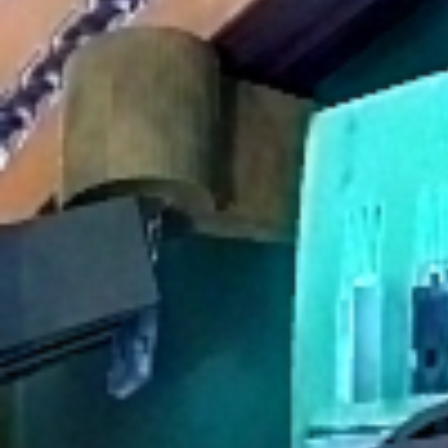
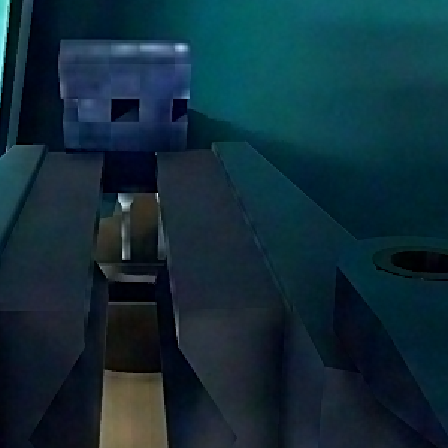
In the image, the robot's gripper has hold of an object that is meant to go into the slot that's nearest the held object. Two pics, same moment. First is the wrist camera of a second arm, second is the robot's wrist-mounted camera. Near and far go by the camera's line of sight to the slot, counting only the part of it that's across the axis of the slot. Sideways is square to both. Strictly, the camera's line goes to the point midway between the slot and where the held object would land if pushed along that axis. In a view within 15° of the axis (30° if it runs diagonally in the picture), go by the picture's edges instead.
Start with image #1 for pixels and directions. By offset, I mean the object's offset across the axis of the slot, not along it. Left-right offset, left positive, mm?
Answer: -4.0 mm
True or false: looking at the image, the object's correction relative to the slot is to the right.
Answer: False
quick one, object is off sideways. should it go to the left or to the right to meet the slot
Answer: to the left
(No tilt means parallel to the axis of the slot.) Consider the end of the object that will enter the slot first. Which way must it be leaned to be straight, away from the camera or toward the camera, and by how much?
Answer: Toward the camera, 4°
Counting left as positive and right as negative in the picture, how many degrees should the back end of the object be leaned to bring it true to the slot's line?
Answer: -12°
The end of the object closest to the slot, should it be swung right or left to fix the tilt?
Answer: It should be swung left.
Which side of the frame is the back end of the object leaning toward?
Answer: Left
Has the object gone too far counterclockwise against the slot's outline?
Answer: Yes
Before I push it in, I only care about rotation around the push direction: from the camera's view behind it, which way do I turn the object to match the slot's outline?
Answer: Clockwise
